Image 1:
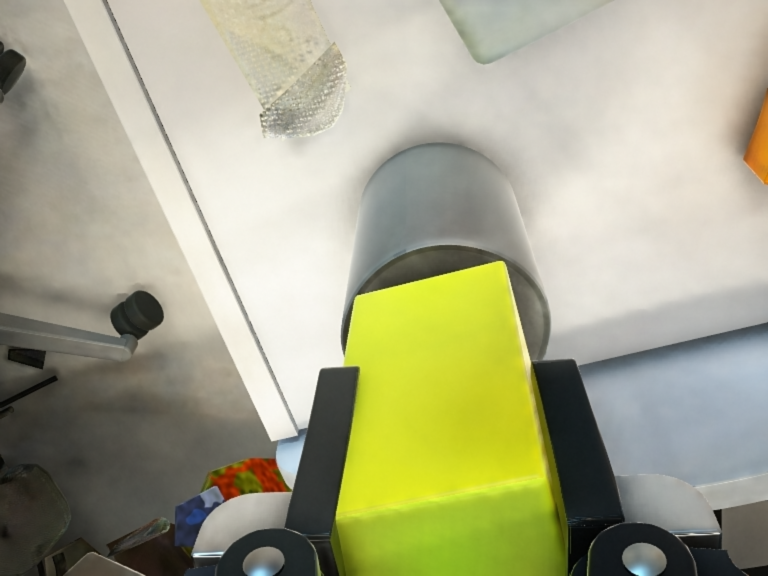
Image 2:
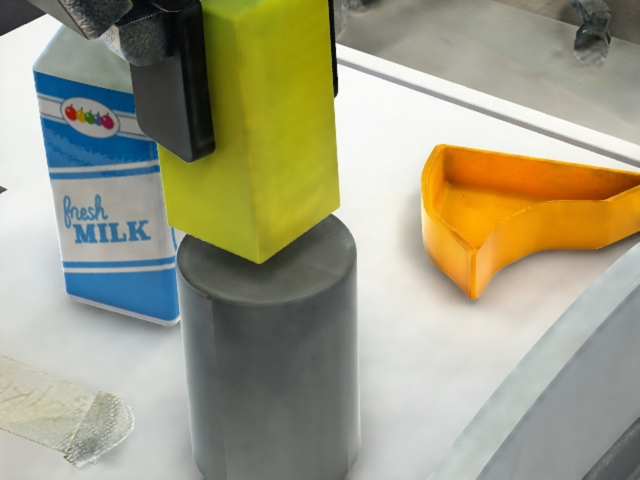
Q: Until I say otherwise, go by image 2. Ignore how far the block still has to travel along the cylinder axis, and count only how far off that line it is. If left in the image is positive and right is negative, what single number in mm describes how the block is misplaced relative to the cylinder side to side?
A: +1.9 mm
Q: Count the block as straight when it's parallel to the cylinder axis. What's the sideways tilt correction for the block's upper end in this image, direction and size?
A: Right, 2°
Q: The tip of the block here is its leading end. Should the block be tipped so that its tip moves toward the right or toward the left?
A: Its tip should move toward the left.
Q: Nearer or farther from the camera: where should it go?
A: nearer
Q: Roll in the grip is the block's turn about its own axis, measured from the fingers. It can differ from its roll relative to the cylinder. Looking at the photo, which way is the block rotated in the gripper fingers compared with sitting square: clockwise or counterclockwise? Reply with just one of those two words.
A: counterclockwise
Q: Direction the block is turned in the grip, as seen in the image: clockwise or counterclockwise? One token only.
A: counterclockwise
